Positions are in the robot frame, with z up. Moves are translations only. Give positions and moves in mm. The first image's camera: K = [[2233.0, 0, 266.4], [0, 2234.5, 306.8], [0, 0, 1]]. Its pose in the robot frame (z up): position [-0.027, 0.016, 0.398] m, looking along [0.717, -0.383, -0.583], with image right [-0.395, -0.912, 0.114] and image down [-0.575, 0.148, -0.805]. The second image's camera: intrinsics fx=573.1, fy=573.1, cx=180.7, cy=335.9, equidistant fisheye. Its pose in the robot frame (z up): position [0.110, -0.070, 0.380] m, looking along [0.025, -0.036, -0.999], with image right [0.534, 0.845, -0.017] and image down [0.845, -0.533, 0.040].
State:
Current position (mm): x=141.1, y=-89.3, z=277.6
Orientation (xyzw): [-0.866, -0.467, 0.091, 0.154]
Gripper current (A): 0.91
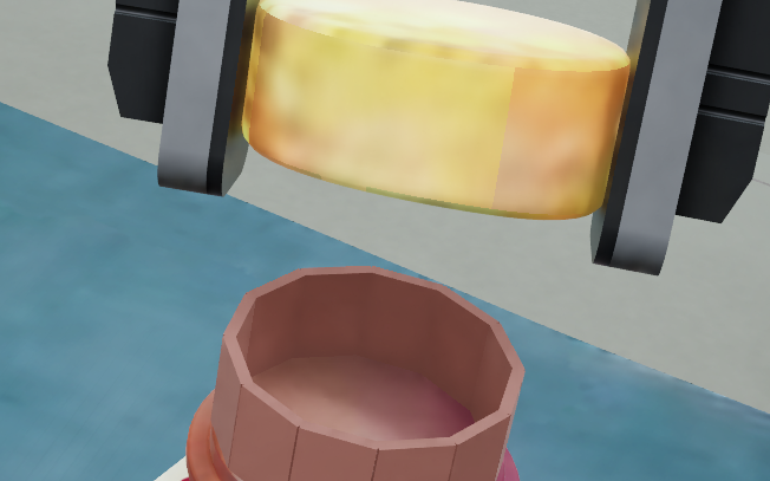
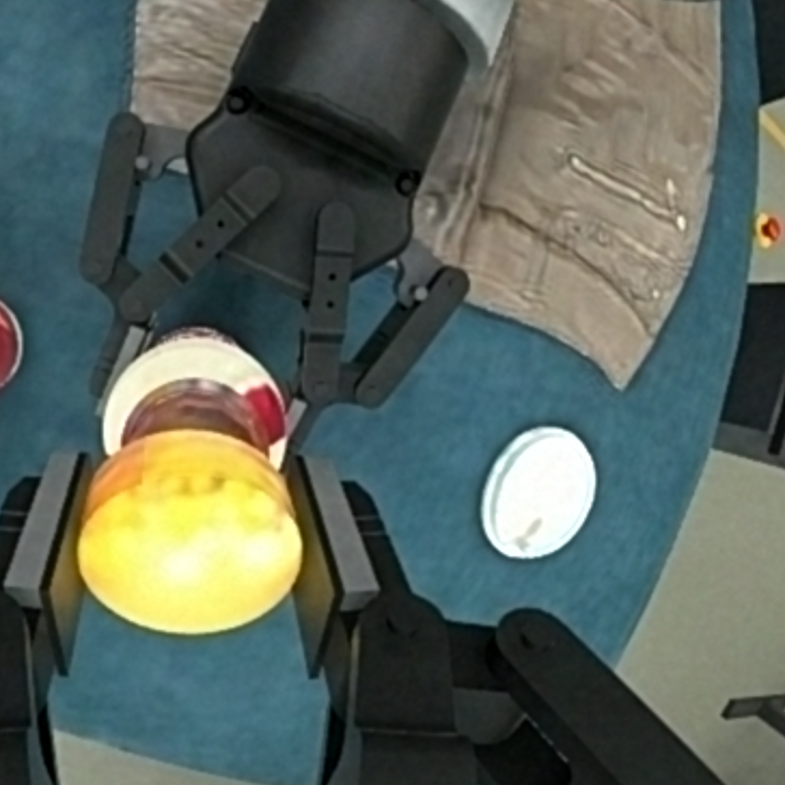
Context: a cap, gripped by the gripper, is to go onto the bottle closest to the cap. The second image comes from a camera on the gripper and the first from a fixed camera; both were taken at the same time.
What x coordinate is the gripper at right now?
141.1 mm

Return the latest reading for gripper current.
0.91 A

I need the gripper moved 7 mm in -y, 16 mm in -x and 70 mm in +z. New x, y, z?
x=125.1, y=-96.3, z=347.6
